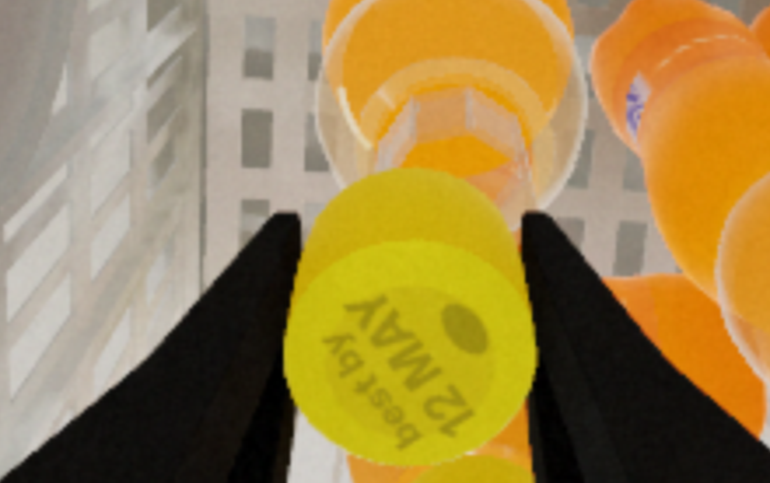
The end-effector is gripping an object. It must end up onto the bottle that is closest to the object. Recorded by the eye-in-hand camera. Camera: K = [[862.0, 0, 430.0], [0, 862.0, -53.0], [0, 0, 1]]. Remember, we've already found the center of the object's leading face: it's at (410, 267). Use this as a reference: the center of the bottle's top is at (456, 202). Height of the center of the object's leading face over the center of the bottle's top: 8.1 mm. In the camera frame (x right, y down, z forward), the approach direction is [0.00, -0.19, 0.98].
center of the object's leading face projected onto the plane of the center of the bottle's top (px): (412, 235)
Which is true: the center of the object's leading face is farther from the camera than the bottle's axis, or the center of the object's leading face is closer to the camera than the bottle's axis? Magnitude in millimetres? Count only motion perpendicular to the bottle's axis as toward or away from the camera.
4.9 mm farther
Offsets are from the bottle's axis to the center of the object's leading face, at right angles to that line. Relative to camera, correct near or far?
Near
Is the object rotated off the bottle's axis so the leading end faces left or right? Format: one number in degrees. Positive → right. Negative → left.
-2
